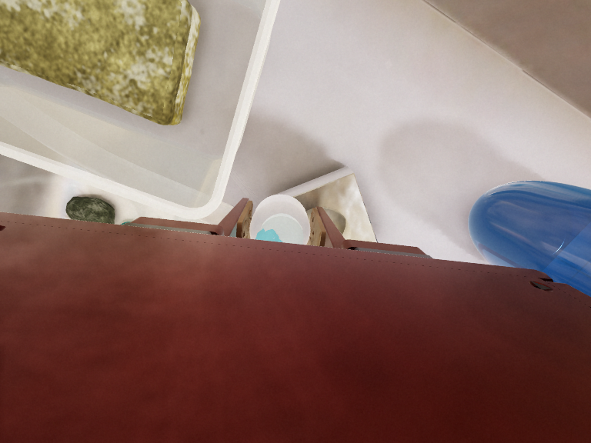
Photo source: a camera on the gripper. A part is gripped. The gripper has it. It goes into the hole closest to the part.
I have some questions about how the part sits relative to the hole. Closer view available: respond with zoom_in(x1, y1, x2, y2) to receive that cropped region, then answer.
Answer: zoom_in(120, 60, 380, 320)
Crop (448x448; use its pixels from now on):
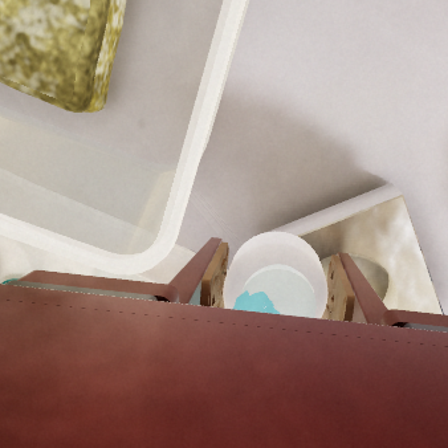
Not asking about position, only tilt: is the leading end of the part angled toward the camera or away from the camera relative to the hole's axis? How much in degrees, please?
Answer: away, 5°
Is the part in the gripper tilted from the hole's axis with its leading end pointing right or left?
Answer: left
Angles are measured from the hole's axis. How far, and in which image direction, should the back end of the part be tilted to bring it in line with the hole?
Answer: 4° to the left
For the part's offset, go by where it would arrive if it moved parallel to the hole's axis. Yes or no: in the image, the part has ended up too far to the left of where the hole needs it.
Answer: Yes
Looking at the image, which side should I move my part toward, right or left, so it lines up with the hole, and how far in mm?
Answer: Right, 24.1 mm
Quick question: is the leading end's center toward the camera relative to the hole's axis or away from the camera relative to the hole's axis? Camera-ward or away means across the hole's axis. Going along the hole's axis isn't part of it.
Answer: toward
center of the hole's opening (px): (346, 302)
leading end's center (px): (276, 277)
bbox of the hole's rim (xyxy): [295, 253, 398, 349]
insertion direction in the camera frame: [0.04, -0.32, 0.95]
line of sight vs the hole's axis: 22°
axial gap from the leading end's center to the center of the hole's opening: 2.9 mm
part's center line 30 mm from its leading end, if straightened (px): (266, 312)
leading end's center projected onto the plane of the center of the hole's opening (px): (277, 275)
